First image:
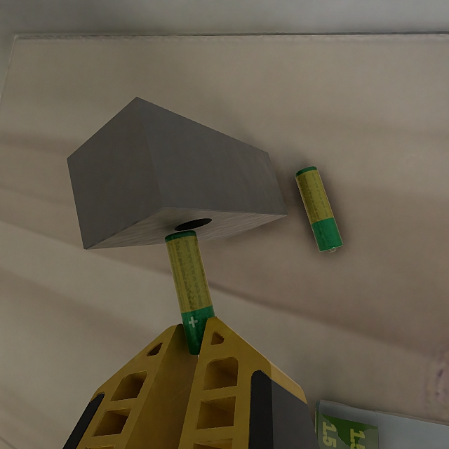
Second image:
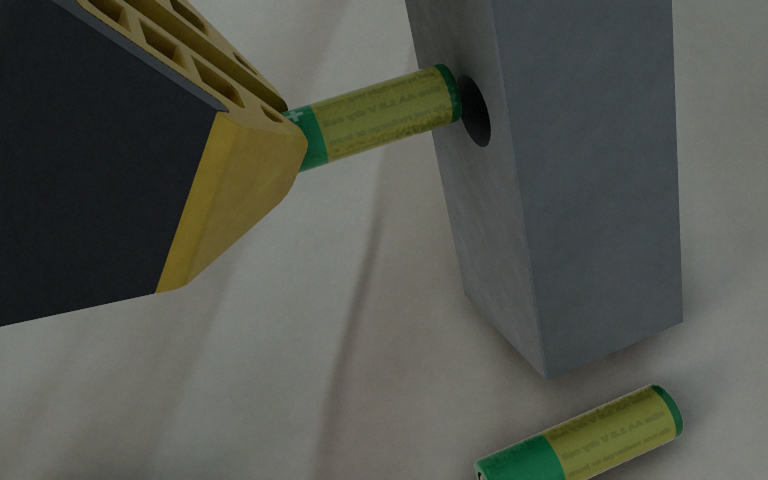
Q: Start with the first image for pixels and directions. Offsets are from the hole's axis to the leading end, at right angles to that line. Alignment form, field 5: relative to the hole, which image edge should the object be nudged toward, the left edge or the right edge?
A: Right edge

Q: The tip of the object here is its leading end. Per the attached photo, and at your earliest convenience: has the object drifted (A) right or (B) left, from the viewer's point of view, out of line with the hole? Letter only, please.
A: B

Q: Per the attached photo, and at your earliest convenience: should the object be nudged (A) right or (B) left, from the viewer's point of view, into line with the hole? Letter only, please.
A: A
